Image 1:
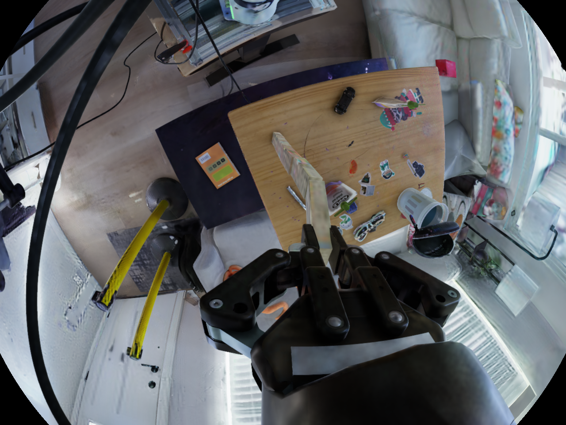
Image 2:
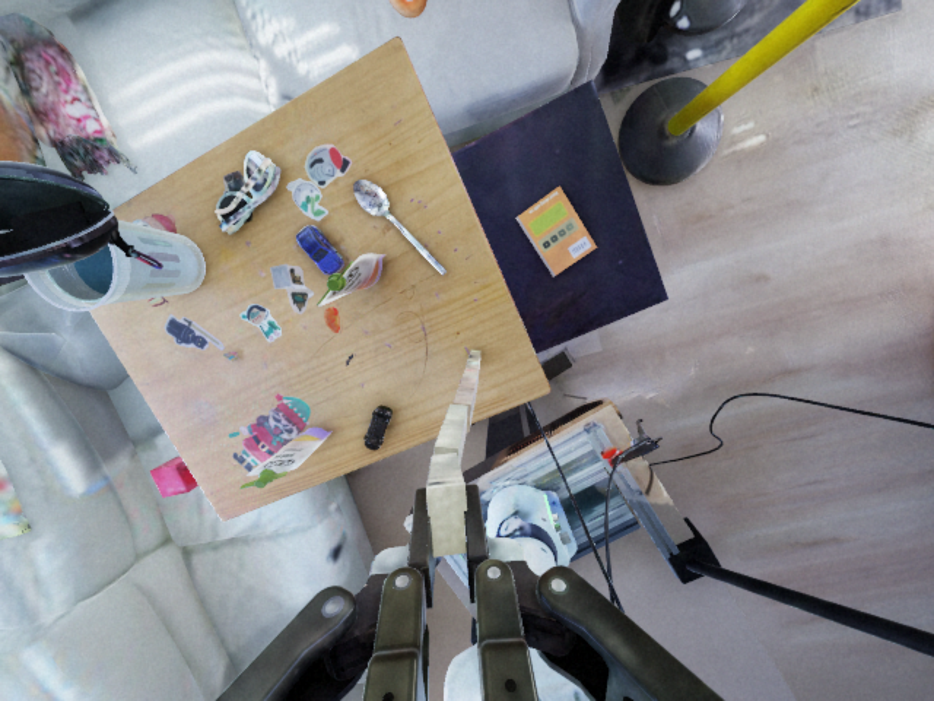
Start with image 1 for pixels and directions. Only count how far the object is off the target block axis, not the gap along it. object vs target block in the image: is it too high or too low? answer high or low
high
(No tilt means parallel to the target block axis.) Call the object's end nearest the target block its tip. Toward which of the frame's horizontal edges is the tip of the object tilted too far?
Toward the top edge
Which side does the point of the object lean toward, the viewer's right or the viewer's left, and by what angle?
The viewer's right, 11°
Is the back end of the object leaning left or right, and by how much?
Left, 11°
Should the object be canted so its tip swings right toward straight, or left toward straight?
Left
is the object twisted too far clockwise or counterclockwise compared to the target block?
counterclockwise
